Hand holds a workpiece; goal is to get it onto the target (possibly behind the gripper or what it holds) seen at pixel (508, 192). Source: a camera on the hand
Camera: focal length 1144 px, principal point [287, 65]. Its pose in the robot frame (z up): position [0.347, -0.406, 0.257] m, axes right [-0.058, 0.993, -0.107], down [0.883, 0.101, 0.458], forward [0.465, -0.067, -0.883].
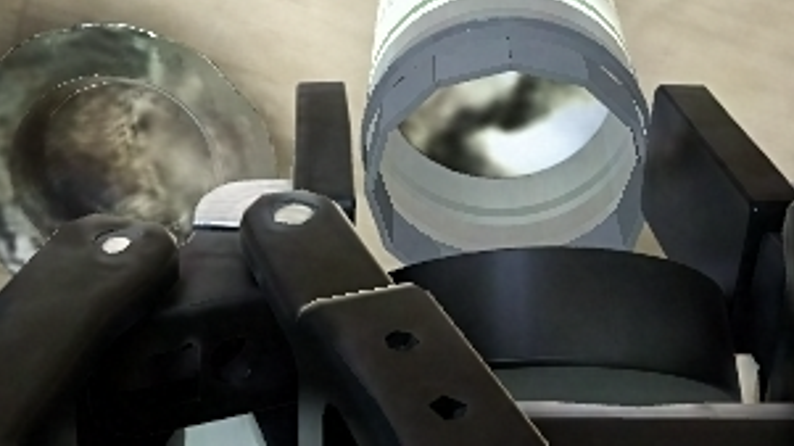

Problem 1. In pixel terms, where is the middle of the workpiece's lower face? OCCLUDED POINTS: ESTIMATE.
[524, 316]
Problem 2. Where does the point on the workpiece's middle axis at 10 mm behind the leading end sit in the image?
[531, 393]
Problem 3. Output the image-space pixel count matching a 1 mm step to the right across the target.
6.6
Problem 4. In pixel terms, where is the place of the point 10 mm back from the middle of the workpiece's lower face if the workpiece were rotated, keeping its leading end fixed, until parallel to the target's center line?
[530, 369]
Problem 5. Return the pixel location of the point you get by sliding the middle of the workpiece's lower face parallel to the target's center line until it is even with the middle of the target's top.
[509, 191]
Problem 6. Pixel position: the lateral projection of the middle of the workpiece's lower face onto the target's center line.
[522, 317]
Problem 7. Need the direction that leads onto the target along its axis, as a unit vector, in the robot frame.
[0.00, 0.00, -1.00]
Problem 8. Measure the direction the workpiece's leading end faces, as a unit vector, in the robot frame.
[-0.52, -0.11, -0.85]
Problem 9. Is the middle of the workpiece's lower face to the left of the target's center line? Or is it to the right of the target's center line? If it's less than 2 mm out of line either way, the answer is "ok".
ok
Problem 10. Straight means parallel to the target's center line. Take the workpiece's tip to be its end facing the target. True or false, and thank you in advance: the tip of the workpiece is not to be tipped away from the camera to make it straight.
False
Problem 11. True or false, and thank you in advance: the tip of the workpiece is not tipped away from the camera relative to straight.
True
